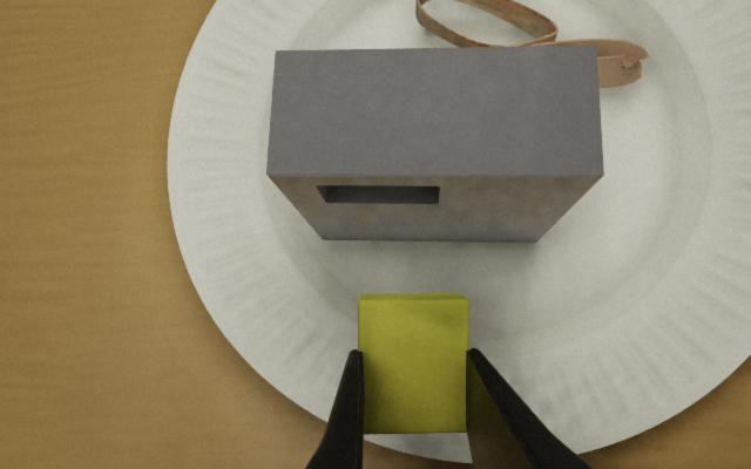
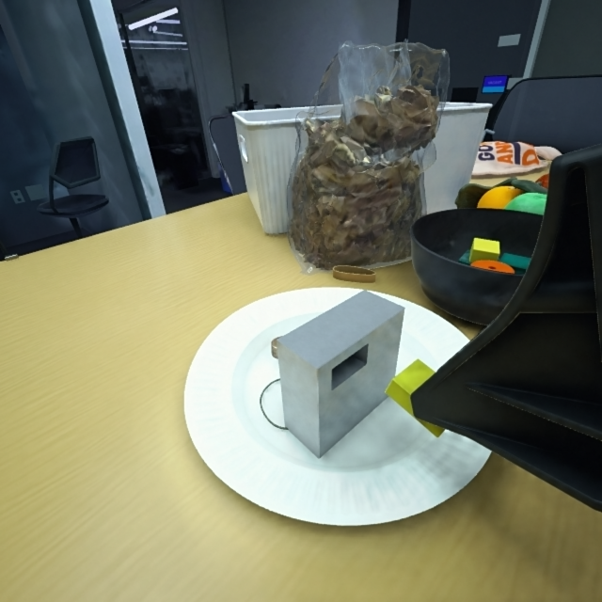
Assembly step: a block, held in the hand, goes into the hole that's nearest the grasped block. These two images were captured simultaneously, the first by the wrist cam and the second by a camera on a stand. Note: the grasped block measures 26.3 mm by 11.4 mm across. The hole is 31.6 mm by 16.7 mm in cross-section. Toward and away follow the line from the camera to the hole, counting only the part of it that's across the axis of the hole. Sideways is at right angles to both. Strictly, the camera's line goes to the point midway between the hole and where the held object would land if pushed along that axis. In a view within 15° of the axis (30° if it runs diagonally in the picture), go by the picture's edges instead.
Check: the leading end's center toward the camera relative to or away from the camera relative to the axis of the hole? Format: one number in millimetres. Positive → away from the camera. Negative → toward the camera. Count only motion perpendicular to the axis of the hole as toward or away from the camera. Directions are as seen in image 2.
1
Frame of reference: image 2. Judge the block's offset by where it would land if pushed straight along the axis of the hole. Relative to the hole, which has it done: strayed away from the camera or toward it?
away
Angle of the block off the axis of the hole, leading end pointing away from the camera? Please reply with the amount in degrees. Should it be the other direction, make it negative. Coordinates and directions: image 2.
-11.2
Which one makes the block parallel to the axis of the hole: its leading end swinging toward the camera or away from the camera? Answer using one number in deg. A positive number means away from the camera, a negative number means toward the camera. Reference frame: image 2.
11.2
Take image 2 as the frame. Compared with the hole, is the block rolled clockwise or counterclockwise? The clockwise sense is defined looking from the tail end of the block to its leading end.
clockwise
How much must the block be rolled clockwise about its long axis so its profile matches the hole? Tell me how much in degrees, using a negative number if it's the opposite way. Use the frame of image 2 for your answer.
-7.5
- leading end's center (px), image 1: [411, 296]
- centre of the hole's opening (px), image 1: [379, 195]
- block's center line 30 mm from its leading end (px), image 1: [411, 417]
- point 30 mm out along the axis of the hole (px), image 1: [376, 308]
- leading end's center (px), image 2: [401, 374]
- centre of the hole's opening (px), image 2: [350, 366]
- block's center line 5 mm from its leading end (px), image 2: [409, 380]
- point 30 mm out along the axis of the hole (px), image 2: [394, 394]
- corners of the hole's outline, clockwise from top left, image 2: [331, 369], [368, 342], [366, 364], [331, 391]
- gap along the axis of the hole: 27 mm
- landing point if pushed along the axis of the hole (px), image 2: [361, 350]
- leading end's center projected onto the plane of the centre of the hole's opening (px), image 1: [413, 188]
